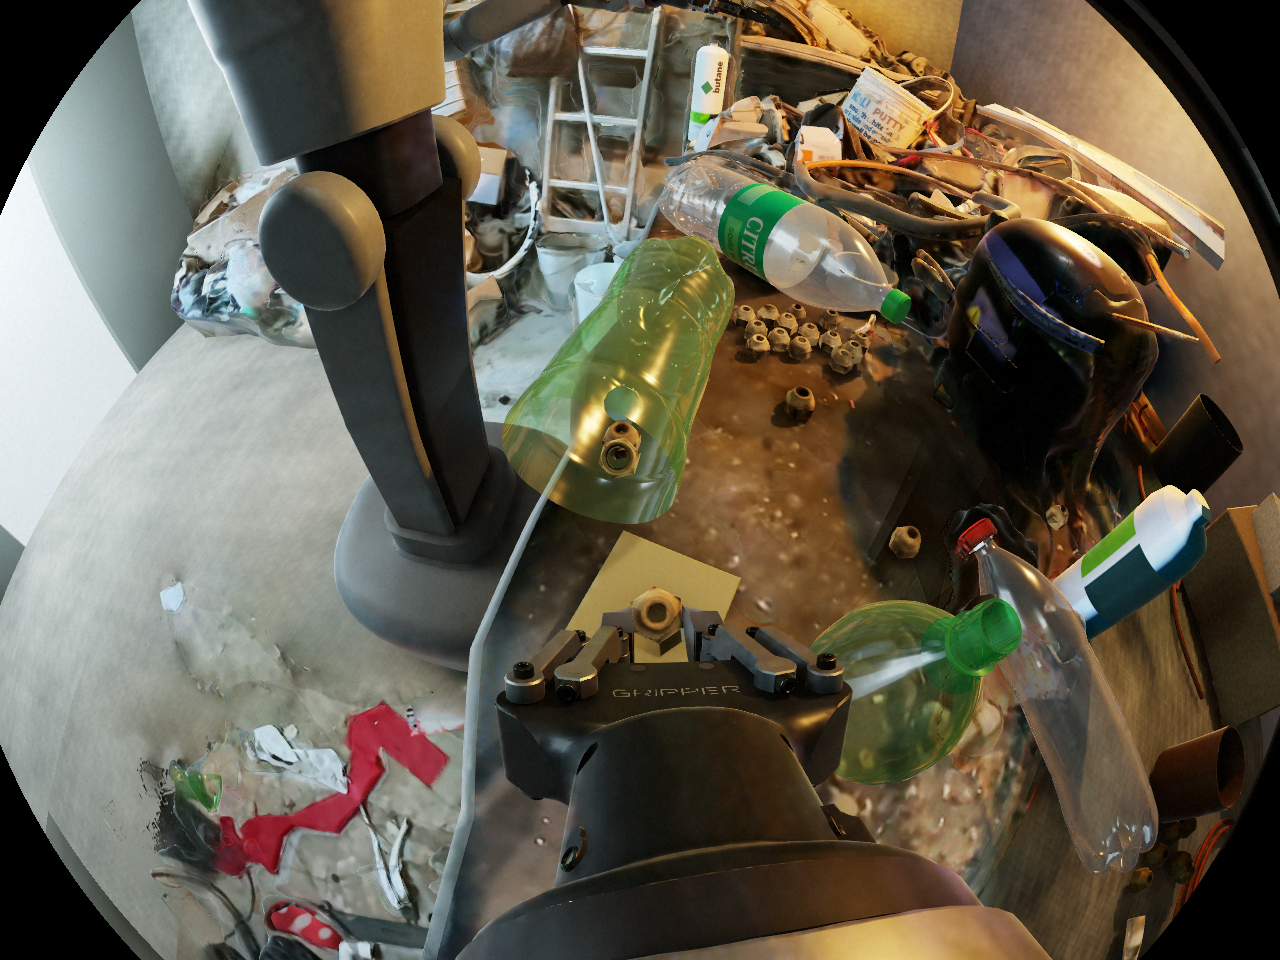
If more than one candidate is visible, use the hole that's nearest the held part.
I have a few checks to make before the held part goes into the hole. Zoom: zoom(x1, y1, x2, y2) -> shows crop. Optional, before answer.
zoom(580, 560, 730, 710)
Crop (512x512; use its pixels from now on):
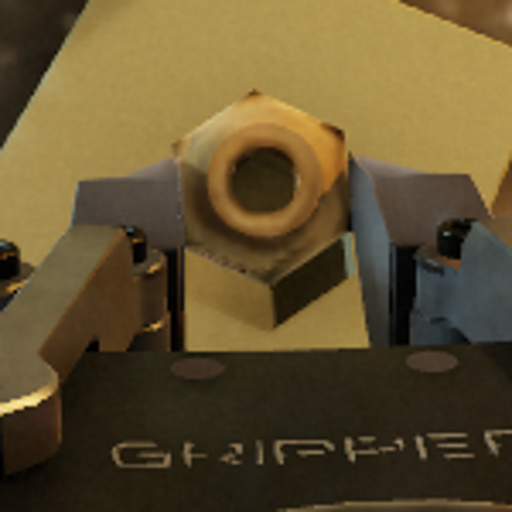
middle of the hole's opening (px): (259, 232)
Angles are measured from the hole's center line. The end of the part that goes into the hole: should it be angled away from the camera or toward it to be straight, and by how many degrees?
Toward the camera, 14.3°
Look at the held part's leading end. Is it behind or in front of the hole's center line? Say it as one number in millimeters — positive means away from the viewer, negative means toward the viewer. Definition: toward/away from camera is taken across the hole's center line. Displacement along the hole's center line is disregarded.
-2.4
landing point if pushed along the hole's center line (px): (254, 246)
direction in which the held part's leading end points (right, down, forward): [-0.01, 0.39, 0.92]
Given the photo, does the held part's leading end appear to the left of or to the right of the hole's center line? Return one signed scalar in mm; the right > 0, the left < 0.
-0.5
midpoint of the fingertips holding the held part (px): (260, 167)
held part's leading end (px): (259, 194)
